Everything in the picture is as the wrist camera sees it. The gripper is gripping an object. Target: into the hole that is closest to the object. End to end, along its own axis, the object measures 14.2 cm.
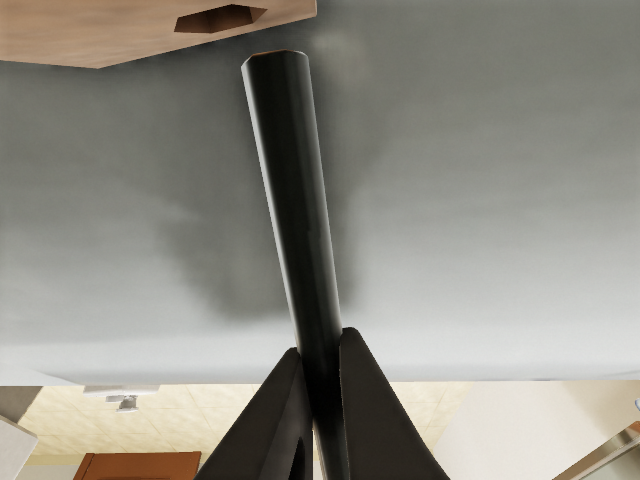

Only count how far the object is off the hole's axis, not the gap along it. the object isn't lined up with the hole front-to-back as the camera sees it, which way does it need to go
forward, toward the camera
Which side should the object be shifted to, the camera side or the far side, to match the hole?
The camera side, 3.8 mm.
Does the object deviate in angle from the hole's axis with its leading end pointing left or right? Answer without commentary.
Right
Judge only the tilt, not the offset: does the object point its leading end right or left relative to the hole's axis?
Right
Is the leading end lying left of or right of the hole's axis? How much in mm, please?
Right, 5.2 mm
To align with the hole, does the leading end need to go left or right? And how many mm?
Left, 5.2 mm
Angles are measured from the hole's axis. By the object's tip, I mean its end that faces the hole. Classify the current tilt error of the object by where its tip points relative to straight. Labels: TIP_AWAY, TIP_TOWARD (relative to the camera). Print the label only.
TIP_AWAY
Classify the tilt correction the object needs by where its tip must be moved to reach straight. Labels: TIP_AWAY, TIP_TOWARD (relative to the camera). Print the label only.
TIP_TOWARD
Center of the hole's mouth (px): (220, 20)
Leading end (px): (273, 56)
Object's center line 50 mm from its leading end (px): (321, 354)
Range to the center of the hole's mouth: 4.4 cm
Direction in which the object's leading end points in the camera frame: [-0.13, -0.92, -0.37]
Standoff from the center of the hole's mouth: 4.0 mm
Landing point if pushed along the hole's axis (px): (265, 19)
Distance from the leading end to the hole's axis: 6.4 mm
